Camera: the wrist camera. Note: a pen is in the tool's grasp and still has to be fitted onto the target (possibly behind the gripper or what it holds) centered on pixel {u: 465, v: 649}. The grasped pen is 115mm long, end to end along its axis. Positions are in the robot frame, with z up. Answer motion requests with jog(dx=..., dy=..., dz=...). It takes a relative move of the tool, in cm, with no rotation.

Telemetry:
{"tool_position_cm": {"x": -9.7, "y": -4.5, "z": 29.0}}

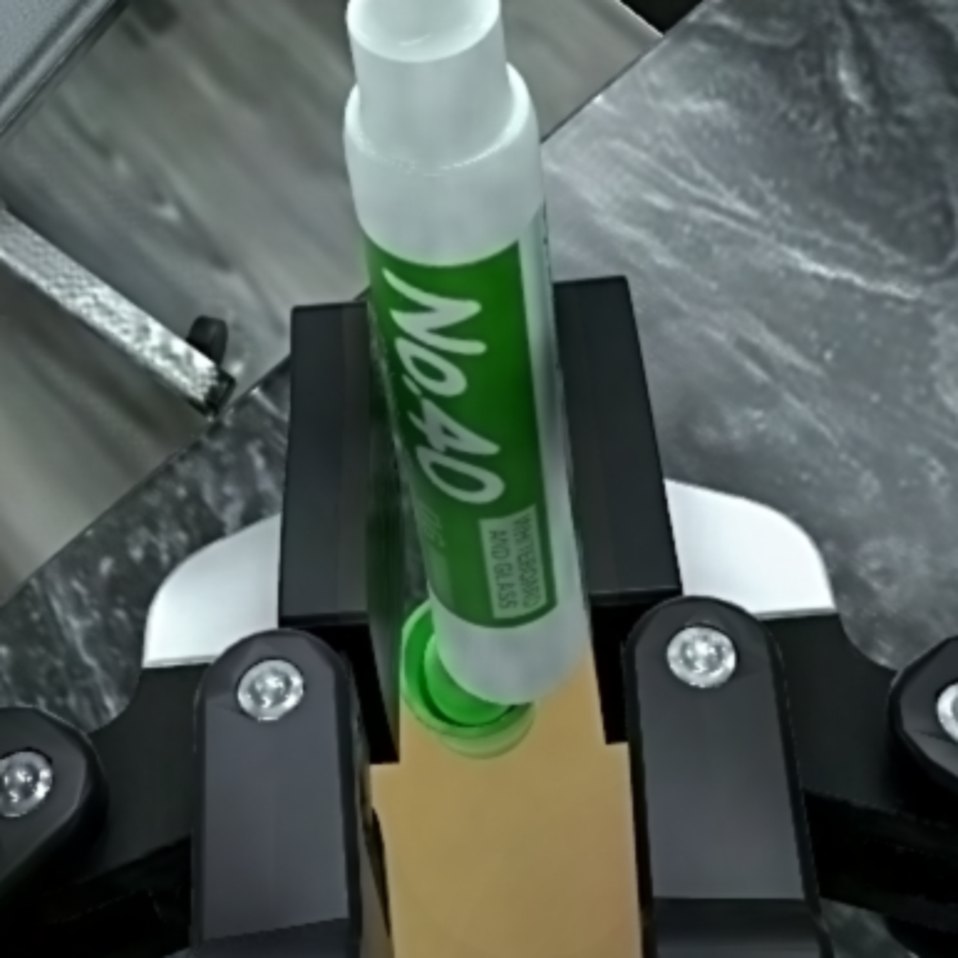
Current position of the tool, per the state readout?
{"x": -9.7, "y": -4.5, "z": 29.0}
